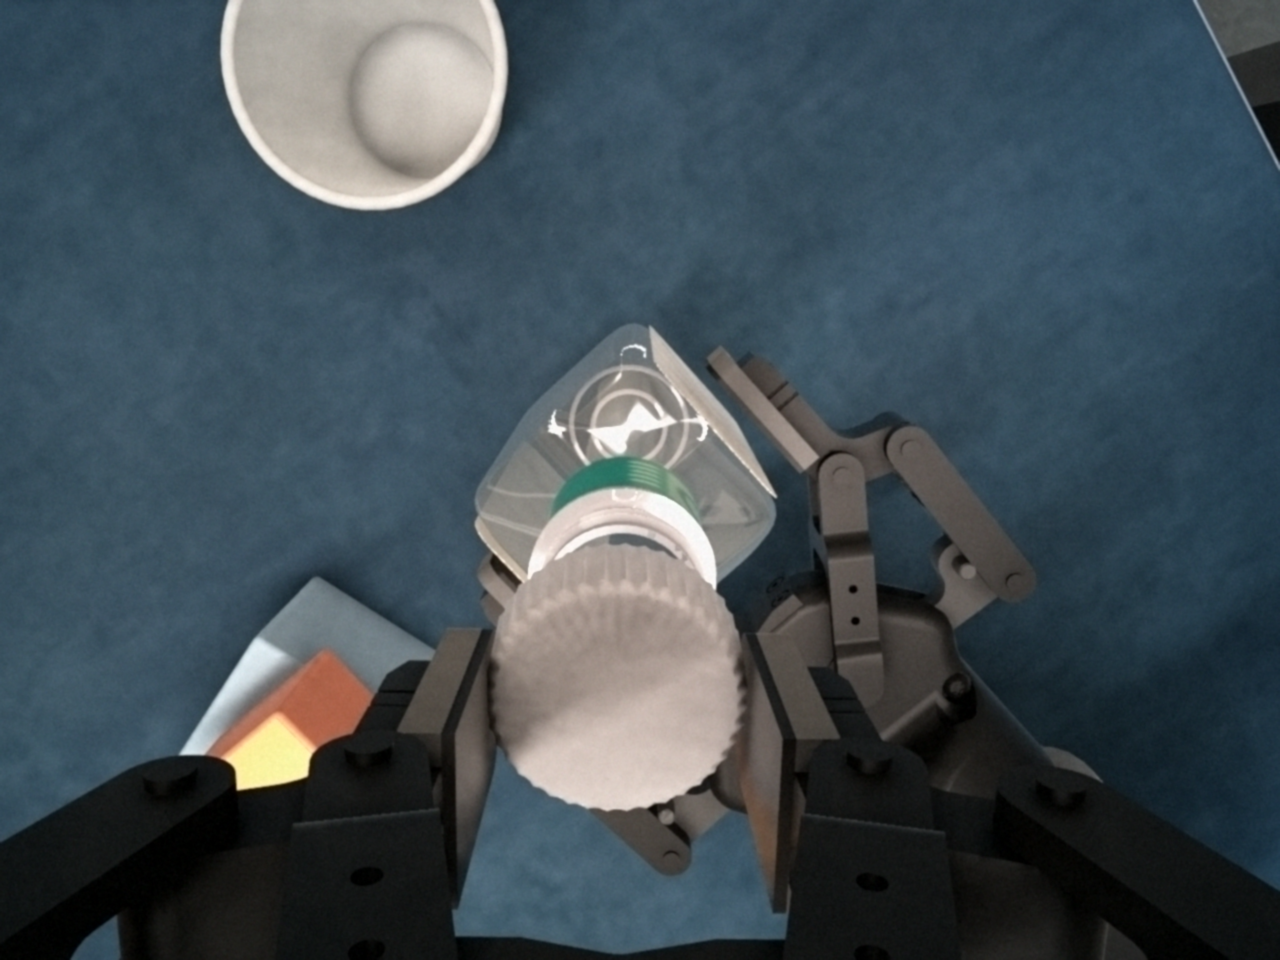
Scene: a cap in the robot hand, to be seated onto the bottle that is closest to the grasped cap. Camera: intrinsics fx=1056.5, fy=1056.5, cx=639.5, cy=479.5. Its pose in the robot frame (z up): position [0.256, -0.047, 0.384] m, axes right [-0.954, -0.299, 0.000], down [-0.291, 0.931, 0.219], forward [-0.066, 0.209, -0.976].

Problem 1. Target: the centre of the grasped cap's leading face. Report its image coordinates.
(616, 655)
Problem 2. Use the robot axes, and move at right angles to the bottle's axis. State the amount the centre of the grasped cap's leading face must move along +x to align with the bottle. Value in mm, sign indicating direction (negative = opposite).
-2
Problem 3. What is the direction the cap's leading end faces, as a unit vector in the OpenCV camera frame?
[-0.02, -0.32, 0.95]
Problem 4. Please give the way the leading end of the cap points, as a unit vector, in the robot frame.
[0.05, -0.10, -0.99]
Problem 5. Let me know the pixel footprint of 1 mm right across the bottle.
5.4
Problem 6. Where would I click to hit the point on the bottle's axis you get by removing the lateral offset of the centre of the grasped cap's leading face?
(617, 689)
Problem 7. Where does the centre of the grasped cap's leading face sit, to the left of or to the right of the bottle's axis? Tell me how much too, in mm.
0 mm
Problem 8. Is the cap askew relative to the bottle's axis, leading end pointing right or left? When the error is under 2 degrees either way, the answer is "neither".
neither
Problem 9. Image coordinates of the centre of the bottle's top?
(621, 603)
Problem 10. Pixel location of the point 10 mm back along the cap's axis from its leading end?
(616, 689)
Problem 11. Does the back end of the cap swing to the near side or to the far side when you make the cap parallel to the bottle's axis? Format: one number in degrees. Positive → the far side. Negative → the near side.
-6
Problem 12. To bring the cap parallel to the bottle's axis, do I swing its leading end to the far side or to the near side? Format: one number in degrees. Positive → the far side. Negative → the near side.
6
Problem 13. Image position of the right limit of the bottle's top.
(703, 607)
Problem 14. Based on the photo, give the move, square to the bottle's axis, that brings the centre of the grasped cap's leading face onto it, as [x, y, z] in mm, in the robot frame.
[-1.7, 5.1, 0.0]
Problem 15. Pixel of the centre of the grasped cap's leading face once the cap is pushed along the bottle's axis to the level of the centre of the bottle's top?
(620, 575)
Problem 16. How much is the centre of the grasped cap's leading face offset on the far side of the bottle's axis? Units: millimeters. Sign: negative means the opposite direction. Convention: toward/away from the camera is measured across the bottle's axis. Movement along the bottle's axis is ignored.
-5
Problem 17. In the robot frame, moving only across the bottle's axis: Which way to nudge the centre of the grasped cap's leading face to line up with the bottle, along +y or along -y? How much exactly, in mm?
+y, 5 mm
